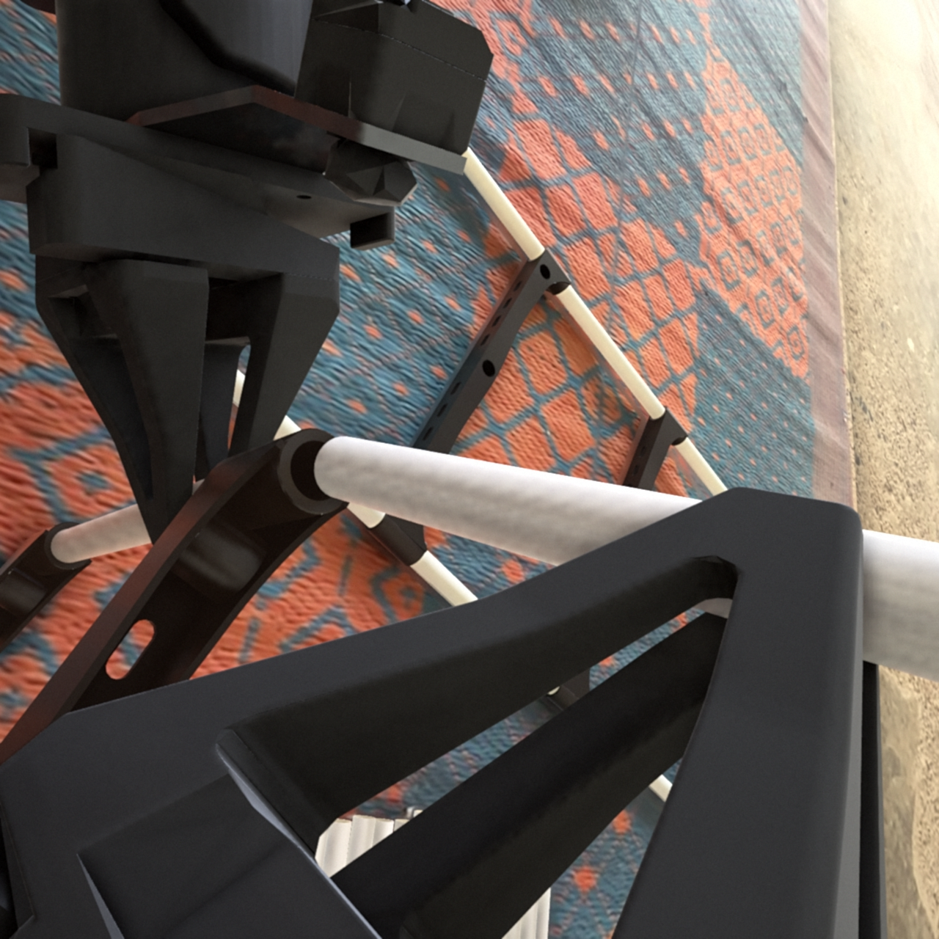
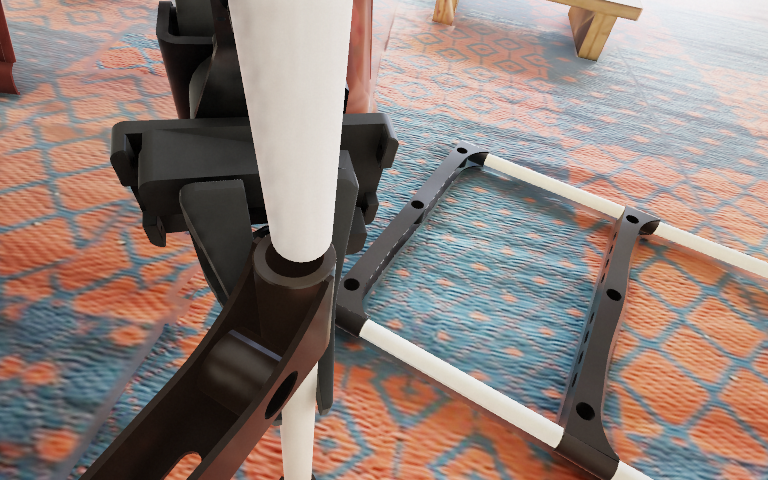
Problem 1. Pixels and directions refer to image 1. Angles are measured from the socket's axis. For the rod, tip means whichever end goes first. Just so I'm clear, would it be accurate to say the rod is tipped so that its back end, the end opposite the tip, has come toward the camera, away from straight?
Yes
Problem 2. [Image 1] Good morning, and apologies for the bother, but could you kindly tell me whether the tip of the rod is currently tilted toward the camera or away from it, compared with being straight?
Away
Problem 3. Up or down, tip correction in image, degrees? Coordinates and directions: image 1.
Down 16°
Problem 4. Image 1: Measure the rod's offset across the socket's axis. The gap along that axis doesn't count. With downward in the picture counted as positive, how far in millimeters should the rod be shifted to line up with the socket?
-1 mm
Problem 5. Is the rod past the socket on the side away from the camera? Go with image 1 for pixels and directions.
Yes
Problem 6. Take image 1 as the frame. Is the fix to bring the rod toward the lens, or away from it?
Toward the lens, 1 mm.
